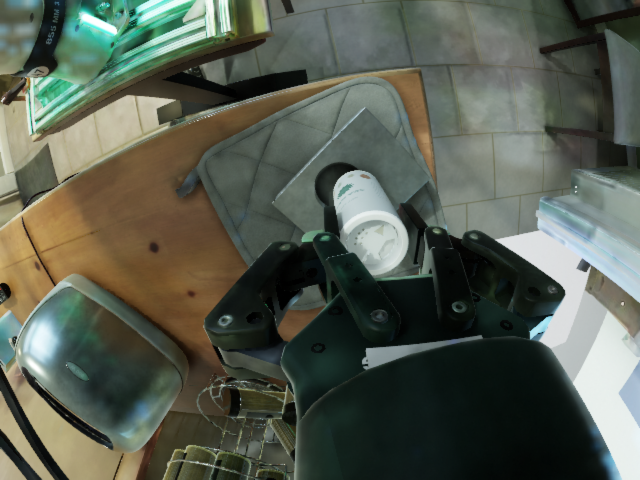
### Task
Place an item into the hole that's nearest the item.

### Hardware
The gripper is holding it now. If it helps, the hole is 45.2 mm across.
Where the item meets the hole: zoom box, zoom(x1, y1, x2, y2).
zoom(240, 120, 400, 280)
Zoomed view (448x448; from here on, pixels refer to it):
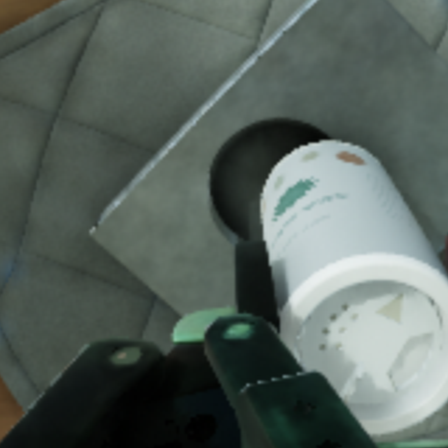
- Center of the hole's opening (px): (280,191)
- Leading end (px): (328,205)
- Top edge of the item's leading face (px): (331,140)
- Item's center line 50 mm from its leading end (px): (349,273)
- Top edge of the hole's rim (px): (281,118)
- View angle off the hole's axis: 13°
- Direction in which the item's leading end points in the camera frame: [0.02, -0.49, 0.87]
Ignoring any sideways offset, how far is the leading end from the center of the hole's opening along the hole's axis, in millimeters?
Can't tell exactly when looking along the axis: about 0 to 13 mm. A look from the side would settle it.
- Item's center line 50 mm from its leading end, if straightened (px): (347,256)
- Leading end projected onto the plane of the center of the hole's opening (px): (327,203)
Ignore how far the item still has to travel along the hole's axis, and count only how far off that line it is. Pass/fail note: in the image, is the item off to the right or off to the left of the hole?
Off to the right
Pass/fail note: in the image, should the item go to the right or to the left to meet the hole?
To the left
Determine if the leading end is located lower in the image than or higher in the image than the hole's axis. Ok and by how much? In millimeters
Lower, 3.4 mm
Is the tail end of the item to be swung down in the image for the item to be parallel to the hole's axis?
No
